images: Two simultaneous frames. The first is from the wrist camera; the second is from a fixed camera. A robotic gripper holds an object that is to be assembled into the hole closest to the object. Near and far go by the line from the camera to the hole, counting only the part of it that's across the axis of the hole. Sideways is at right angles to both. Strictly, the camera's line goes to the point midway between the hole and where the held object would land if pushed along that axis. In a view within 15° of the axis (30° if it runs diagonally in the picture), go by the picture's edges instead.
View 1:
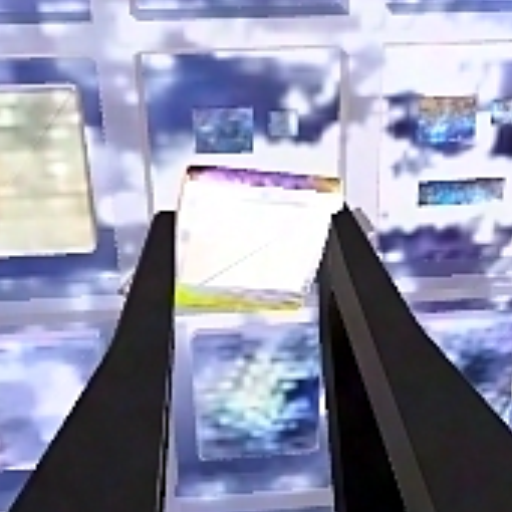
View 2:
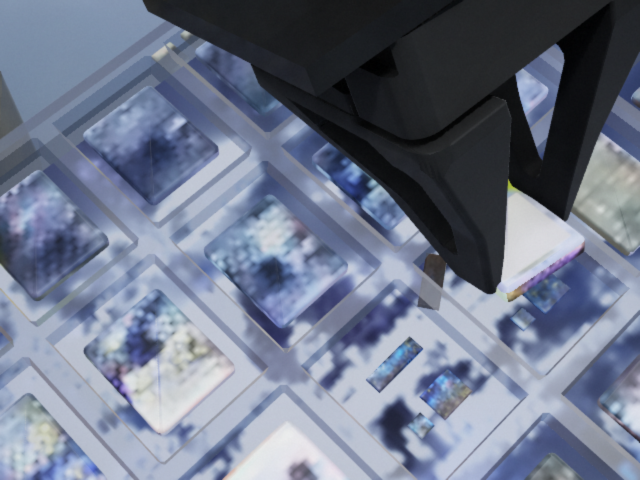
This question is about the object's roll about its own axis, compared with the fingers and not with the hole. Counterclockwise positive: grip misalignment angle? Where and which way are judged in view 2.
-6.6°
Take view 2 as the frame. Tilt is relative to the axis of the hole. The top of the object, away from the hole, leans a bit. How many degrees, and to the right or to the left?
20.8° to the left
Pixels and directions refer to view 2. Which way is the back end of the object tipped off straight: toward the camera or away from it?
The back end is tipped away from the camera.
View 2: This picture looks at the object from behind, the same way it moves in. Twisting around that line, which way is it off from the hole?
Clockwise.
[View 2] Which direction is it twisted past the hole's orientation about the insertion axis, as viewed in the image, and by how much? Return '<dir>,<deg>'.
clockwise,11.4
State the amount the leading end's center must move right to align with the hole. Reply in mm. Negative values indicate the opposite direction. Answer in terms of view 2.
+6.3
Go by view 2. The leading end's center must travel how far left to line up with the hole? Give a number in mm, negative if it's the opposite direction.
-6.3
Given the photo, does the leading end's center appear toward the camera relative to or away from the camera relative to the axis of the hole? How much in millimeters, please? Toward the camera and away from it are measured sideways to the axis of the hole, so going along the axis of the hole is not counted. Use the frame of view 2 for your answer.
2.7 mm away
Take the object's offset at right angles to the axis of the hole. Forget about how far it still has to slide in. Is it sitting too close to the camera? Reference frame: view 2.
No
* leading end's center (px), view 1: (247, 232)
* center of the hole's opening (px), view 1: (247, 176)
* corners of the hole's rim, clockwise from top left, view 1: (133, 54), (349, 47), (344, 282), (154, 292)
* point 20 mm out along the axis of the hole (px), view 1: (252, 226)
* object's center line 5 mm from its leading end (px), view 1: (249, 254)
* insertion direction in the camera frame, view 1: [-0.11, -0.43, 0.90]
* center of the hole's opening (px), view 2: (520, 275)
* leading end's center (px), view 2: (508, 243)
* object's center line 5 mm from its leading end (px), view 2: (506, 231)
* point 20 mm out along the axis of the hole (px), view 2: (536, 242)
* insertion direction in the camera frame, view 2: [-0.02, 0.45, 0.89]
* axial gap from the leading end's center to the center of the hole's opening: 8.6 mm
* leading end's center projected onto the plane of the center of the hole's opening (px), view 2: (502, 257)
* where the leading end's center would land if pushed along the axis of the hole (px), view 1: (245, 210)
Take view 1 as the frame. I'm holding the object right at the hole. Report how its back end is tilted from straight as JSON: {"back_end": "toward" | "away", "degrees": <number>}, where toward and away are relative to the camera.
{"back_end": "away", "degrees": 21.9}
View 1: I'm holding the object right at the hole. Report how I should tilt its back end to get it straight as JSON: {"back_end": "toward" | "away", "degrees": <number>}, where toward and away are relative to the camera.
{"back_end": "toward", "degrees": 21.9}
